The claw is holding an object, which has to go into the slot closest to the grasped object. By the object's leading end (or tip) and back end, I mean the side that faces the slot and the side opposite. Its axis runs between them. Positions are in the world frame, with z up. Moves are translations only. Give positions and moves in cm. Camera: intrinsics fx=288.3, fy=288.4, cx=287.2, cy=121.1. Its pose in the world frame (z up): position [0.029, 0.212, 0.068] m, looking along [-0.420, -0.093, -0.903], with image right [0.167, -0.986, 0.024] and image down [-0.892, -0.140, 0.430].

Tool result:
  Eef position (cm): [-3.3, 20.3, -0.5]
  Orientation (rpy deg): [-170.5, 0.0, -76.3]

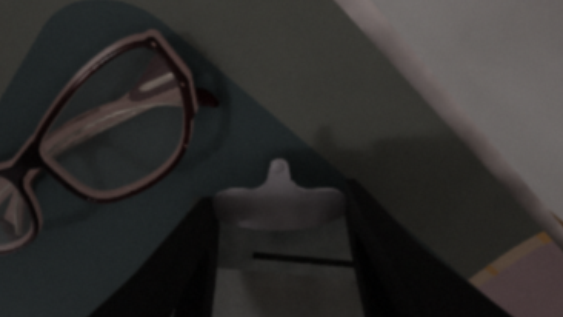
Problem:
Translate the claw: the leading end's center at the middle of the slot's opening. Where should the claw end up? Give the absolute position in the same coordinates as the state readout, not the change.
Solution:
[-5.3, 18.7, -1.1]

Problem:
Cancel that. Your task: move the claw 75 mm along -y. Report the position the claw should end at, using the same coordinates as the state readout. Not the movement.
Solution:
[-3.3, 12.8, -0.5]
